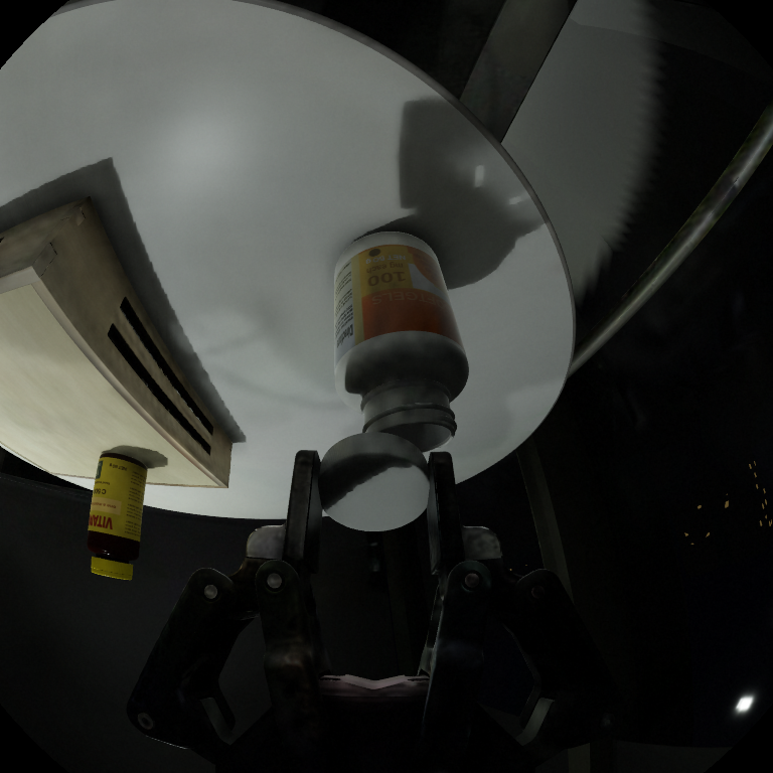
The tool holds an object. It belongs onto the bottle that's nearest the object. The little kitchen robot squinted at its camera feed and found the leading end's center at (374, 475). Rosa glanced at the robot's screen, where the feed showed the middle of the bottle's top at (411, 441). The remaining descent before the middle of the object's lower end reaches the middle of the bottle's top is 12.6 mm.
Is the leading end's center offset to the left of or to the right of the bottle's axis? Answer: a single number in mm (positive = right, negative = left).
-15
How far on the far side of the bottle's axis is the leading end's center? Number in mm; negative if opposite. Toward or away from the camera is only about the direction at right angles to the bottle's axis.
-1
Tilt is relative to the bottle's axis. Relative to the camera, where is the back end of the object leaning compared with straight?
Toward the camera
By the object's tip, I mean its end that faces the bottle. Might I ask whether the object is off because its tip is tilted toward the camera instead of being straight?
No
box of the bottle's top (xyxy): [366, 422, 455, 456]
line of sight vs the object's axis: 43 degrees
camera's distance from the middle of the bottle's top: 13.4 cm
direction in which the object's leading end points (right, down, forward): [-0.03, -0.47, 0.88]
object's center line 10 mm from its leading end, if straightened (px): (376, 501)
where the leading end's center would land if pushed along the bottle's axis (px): (371, 444)
